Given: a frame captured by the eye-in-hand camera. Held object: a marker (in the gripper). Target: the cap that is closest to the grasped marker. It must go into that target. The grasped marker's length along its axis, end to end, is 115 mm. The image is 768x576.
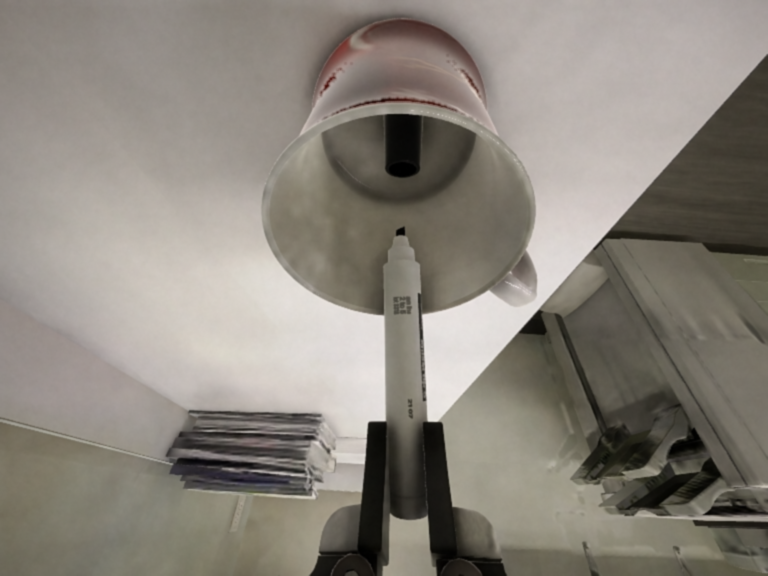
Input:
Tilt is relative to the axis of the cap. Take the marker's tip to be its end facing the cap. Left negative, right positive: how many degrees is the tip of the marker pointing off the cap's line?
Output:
-3°
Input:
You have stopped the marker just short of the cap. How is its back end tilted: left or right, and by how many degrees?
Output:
Right, 3°
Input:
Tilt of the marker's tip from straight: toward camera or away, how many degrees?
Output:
Away, 9°
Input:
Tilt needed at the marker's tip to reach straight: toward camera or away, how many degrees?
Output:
Toward, 9°
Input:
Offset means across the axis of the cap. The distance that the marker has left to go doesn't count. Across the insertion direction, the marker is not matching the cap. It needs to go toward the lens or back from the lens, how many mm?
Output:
Toward the lens, 3.9 mm.
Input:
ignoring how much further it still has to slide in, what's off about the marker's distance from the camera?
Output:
it's too far
